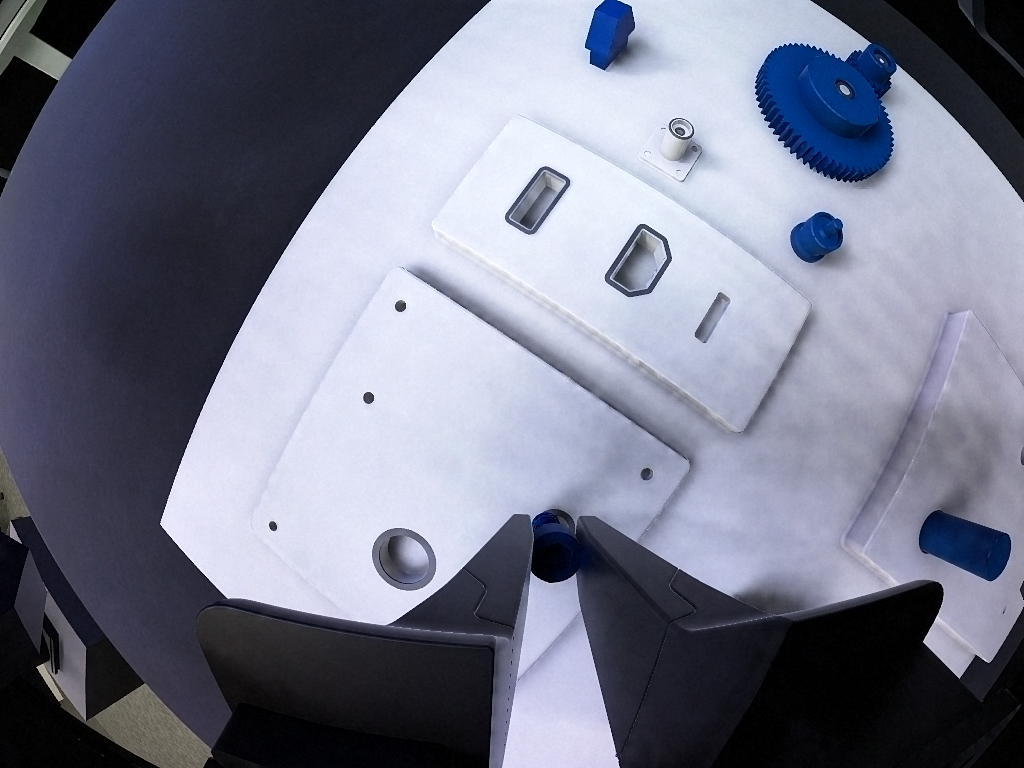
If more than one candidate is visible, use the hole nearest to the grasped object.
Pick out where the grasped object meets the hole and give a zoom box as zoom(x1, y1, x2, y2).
zoom(490, 470, 590, 570)
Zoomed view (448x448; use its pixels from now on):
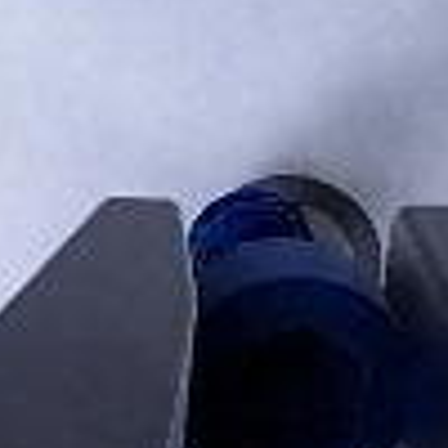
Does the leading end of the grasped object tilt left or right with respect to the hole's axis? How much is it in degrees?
Left, 7°
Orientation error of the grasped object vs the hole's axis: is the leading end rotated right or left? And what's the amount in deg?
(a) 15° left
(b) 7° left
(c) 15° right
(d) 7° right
b
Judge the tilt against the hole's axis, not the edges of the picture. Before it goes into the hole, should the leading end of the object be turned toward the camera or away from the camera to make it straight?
toward
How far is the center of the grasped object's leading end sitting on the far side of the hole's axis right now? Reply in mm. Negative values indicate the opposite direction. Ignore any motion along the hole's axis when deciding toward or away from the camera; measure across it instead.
-3
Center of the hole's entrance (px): (286, 265)
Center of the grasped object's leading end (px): (247, 247)
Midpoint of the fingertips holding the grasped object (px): (255, 290)
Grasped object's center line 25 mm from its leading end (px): (286, 372)
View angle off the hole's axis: 18°
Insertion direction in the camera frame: [0.11, 0.01, 0.99]
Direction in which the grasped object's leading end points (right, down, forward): [-0.01, 0.05, 1.00]
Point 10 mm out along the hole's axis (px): (283, 314)
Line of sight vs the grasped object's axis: 16°
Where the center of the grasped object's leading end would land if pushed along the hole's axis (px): (250, 225)
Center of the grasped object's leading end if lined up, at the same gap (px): (285, 289)
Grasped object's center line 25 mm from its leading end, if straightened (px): (229, 388)
